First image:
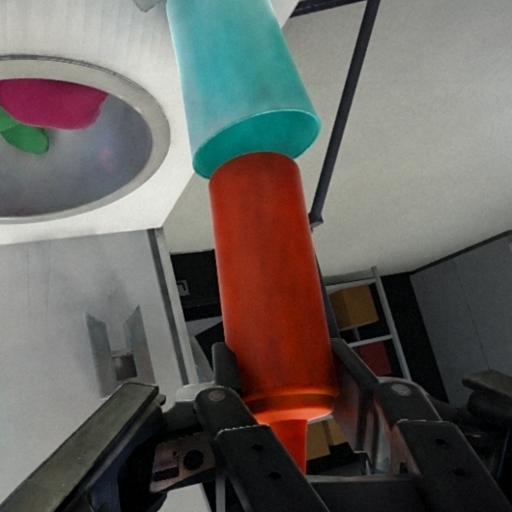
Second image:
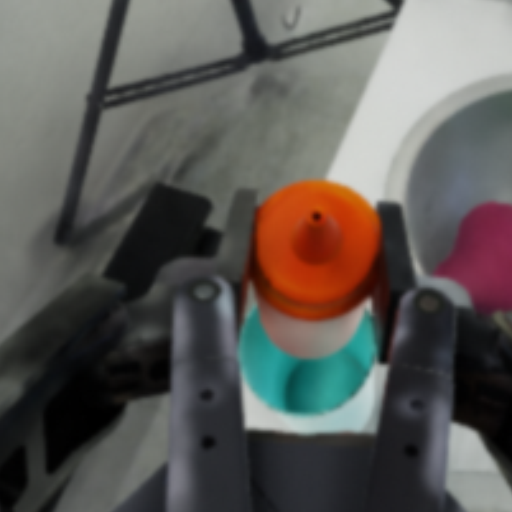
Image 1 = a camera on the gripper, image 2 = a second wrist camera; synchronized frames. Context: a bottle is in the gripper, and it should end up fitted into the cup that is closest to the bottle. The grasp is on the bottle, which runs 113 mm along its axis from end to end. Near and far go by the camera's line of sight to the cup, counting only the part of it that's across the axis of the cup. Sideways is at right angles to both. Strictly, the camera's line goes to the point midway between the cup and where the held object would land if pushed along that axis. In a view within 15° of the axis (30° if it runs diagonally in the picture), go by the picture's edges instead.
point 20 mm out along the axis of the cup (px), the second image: (299, 322)
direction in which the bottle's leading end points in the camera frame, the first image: [-0.06, -0.93, 0.35]
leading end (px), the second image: (310, 305)
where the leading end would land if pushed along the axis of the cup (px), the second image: (313, 312)
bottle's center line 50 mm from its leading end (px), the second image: (313, 275)
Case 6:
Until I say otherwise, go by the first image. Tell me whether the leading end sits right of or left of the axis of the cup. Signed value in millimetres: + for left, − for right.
4
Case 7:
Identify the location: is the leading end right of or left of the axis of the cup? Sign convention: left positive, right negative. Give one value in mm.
4
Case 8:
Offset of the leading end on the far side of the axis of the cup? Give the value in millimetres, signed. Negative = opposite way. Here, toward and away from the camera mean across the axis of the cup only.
10
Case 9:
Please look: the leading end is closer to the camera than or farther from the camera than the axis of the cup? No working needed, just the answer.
farther
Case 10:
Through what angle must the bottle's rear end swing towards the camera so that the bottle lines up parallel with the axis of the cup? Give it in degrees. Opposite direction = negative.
-13
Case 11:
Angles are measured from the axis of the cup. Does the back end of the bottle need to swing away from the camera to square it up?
Yes
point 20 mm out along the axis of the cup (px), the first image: (269, 199)
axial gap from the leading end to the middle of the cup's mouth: 7 mm
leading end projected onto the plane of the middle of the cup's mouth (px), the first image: (249, 164)
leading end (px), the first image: (253, 179)
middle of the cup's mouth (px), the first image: (255, 149)
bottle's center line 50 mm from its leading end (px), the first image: (269, 297)
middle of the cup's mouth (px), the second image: (307, 342)
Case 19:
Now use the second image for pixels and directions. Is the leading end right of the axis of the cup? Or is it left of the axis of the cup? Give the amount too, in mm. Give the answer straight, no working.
right, 5 mm
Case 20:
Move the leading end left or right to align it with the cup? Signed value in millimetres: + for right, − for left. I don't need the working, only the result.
-5
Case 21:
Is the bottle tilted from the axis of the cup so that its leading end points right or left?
left
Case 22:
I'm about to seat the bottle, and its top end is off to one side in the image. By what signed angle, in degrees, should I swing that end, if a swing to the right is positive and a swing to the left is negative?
-4°
